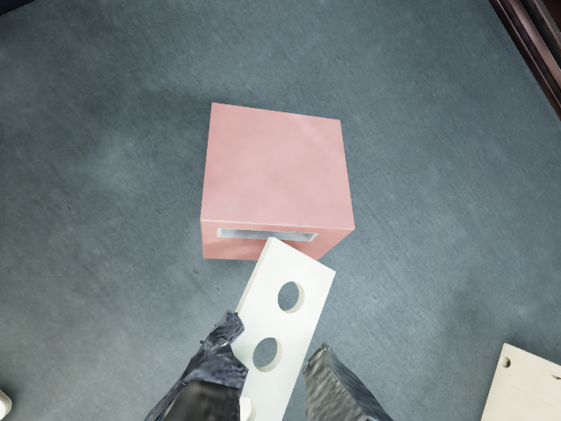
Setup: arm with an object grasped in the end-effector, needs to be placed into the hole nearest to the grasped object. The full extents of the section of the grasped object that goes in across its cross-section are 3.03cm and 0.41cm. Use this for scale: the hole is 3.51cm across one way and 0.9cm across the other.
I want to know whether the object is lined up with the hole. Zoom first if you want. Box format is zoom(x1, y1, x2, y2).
zoom(180, 111, 490, 421)
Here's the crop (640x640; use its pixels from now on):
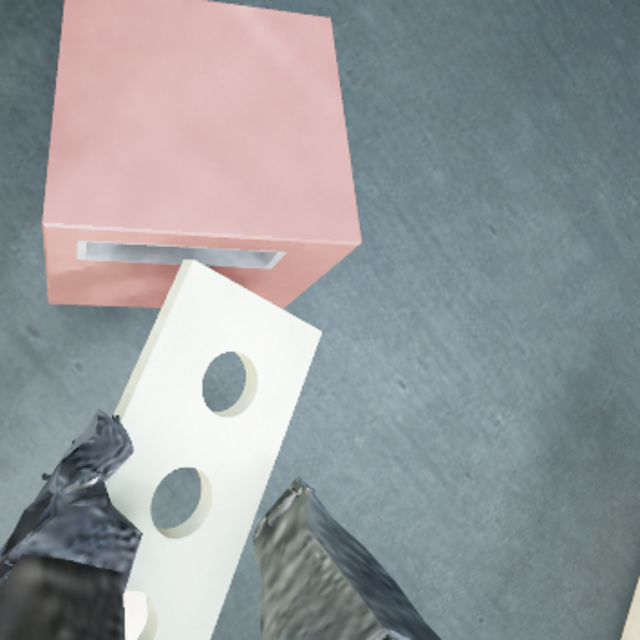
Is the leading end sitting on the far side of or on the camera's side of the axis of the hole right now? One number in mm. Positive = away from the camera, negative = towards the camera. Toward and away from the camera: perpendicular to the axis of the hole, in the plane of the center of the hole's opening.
-0.8
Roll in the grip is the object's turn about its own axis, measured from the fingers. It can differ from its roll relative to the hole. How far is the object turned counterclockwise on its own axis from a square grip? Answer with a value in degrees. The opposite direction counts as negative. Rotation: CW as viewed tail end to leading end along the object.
-3.3
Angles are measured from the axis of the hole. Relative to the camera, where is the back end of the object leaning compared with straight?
Away from the camera
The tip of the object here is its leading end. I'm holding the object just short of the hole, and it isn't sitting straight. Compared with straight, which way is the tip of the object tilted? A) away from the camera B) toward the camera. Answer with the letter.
B
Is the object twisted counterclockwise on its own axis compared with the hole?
No
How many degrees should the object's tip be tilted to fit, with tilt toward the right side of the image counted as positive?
-24.9°
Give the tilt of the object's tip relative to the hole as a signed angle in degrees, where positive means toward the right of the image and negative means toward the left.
+24.9°
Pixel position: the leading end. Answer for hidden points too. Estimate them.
[255, 296]
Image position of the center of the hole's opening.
[181, 255]
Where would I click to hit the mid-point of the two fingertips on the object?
[191, 470]
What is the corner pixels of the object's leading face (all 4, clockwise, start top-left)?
[183, 258], [194, 259], [323, 331], [309, 328]
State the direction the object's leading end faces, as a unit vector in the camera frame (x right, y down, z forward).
[0.40, -0.88, 0.27]
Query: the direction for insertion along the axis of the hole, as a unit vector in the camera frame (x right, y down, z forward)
[-0.02, -0.91, 0.42]
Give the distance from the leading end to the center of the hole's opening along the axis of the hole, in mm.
8.5 mm
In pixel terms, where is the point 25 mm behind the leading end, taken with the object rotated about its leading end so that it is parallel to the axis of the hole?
[264, 445]
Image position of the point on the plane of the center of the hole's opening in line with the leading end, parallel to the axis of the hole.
[253, 251]
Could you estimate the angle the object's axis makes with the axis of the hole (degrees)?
25.9 degrees
